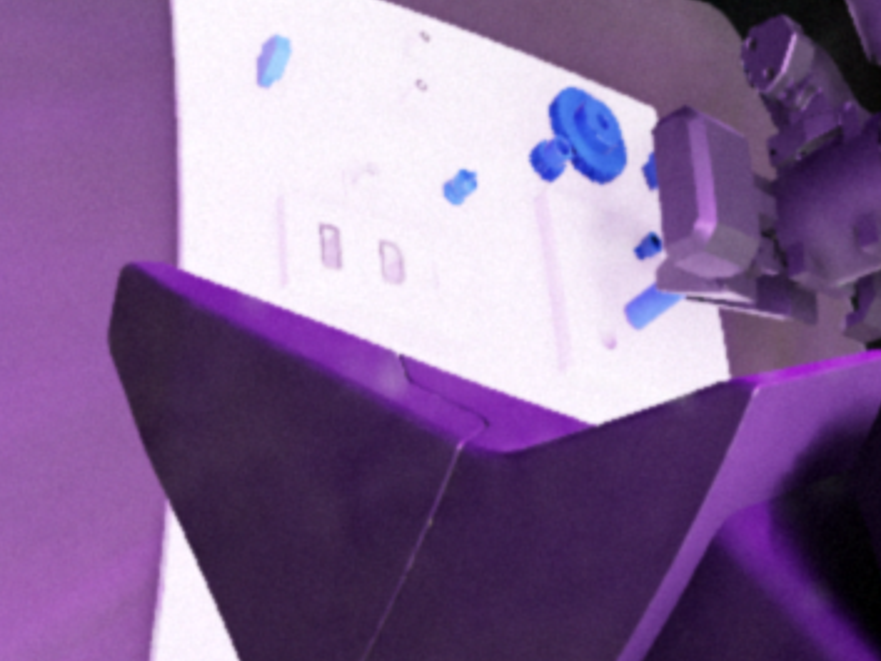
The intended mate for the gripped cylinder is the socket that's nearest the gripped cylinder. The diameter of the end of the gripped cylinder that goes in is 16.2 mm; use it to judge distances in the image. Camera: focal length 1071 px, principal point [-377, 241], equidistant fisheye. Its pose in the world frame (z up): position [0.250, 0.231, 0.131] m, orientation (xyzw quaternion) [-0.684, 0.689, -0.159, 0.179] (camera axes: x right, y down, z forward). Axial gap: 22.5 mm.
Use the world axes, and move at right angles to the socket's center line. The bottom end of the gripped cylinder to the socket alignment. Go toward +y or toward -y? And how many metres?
Can't tell exactly from this view: probably between 0.010 m -y and 0.000 m. A closer look or another angle would help.
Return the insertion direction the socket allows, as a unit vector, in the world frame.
[0.00, 0.00, -1.00]
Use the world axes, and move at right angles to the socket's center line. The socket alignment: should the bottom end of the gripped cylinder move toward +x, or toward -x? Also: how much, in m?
+x, 0.001 m
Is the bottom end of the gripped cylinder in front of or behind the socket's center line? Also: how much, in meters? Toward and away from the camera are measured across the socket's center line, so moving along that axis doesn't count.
Hard to tell from this view: somewhere between 0.010 m in front and 0.001 m behind. I'd look again from closer, or from another side.
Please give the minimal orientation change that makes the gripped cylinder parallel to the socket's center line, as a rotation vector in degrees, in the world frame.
[-2, -3, 0]
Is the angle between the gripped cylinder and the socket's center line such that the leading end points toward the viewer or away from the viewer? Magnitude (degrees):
toward, 3°
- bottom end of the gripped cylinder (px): [633, 317]
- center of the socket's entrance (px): [607, 334]
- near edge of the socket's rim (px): [599, 339]
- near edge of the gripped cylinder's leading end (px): [626, 321]
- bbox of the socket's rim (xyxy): [597, 319, 617, 349]
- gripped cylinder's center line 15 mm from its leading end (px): [652, 302]
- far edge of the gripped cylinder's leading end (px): [639, 312]
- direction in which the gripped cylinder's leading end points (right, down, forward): [0.00, 0.51, 0.86]
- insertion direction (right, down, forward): [0.03, 0.46, 0.89]
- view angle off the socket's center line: 54°
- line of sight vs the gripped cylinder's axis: 58°
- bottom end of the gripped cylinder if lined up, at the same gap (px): [634, 315]
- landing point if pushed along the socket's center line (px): [605, 335]
